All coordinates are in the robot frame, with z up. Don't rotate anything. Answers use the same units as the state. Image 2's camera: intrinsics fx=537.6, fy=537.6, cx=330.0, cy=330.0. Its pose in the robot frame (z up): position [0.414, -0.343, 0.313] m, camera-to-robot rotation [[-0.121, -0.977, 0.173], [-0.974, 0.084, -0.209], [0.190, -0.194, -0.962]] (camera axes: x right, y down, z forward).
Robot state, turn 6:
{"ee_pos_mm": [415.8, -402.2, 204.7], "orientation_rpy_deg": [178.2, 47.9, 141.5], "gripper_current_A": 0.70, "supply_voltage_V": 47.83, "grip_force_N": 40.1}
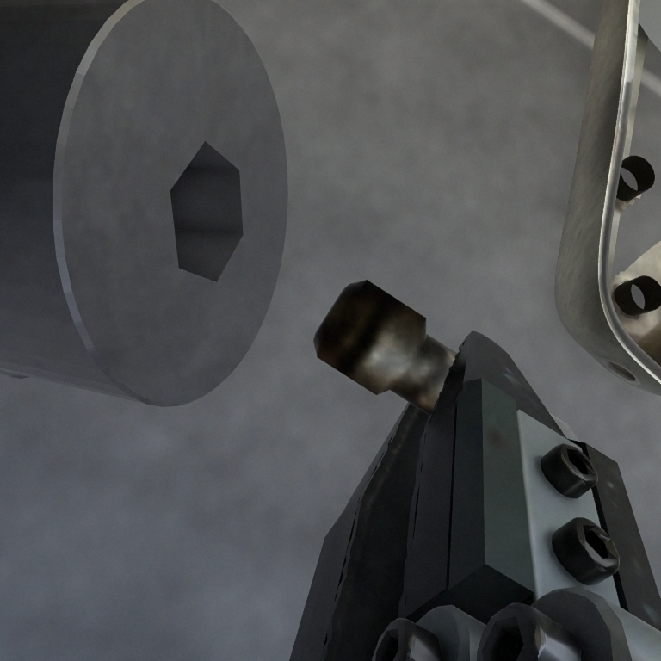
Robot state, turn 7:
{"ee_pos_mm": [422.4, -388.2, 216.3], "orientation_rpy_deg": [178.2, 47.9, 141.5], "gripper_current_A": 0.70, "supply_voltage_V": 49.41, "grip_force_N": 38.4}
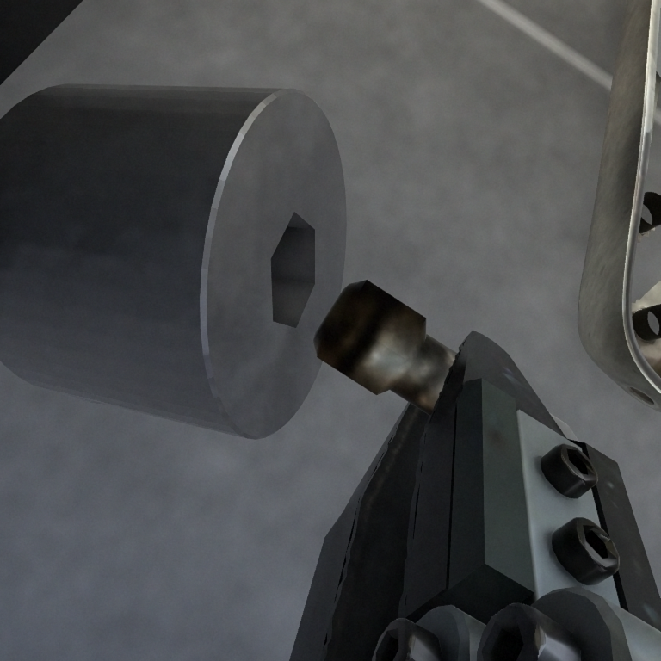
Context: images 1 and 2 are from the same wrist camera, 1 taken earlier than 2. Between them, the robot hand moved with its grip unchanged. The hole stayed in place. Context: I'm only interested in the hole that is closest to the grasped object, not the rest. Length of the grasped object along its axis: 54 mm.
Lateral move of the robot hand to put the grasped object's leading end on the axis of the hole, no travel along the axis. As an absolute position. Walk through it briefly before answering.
Now at [422.4, -388.2, 216.3]
Move by [5.6, -1.4, 1.4]
x: 422.4 + 5.6 = 428.0
y: -388.2 - 1.4 = -389.6
z: 216.3 + 1.4 = 217.7
So: [428.0, -389.6, 217.7]
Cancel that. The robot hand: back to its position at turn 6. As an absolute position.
[415.8, -402.2, 204.7]
